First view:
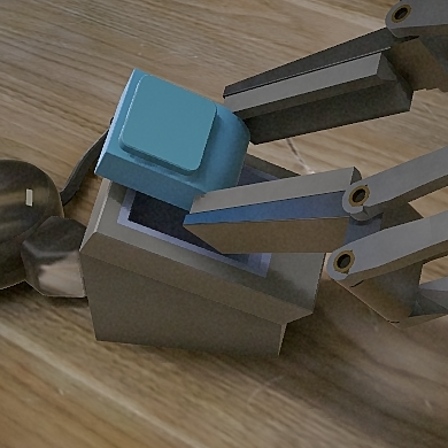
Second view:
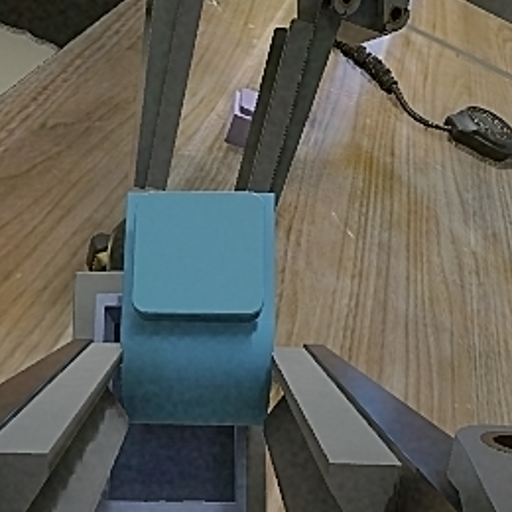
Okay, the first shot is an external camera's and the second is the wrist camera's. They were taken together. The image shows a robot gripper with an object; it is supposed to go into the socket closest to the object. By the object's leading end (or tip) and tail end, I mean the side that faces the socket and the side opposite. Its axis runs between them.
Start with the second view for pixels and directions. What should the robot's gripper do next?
Shift the object 7.7 mm left and 16.9 mm down in the image. Then slide it straight in.
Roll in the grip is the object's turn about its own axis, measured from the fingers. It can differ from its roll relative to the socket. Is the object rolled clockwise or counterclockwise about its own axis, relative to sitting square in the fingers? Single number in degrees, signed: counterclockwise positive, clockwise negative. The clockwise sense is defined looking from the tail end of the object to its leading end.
0
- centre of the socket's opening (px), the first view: (206, 201)
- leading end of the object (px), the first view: (172, 159)
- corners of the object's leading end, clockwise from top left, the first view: (121, 94), (246, 146), (223, 225), (93, 173)
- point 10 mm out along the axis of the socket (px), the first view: (216, 192)
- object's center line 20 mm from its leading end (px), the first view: (190, 136)
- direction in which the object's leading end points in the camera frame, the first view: [-0.29, 0.24, 0.92]
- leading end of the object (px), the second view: (198, 327)
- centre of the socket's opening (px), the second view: (168, 400)
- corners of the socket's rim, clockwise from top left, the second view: (104, 305), (236, 304), (237, 503), (97, 501)
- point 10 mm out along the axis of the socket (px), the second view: (164, 393)
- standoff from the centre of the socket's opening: 5.7 mm
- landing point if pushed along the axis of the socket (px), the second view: (198, 334)
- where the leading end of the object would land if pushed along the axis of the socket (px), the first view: (168, 165)
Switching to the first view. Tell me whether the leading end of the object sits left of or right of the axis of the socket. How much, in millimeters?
left, 14.3 mm
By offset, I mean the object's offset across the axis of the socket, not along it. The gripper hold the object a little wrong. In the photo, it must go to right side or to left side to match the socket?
Right side
